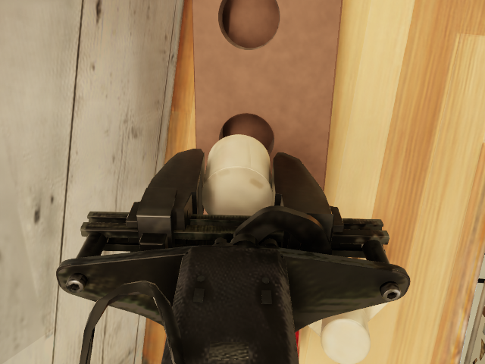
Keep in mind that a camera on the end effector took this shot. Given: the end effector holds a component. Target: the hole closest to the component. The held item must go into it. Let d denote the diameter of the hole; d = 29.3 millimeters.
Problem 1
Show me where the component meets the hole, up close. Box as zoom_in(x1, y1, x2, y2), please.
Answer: zoom_in(160, 70, 300, 210)
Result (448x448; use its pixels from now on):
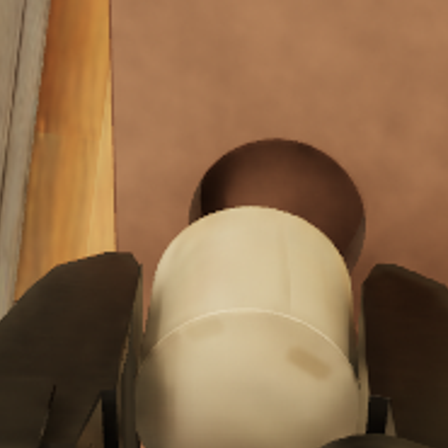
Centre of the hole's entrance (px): (276, 227)
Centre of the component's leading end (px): (252, 296)
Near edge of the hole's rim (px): (294, 140)
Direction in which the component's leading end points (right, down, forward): [0.01, -0.51, 0.86]
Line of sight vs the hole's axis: 16°
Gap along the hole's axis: 30.9 mm
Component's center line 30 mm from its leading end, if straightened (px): (235, 375)
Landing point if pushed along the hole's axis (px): (265, 236)
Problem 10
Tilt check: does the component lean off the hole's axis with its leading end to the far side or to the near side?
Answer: Near side
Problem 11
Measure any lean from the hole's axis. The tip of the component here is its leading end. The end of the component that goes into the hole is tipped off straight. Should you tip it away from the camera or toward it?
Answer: away
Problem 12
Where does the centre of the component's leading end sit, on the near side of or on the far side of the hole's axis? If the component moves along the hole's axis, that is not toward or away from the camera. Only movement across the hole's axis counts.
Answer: Far side
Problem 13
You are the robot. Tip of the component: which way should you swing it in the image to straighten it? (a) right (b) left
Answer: a
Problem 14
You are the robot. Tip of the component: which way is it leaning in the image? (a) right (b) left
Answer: b
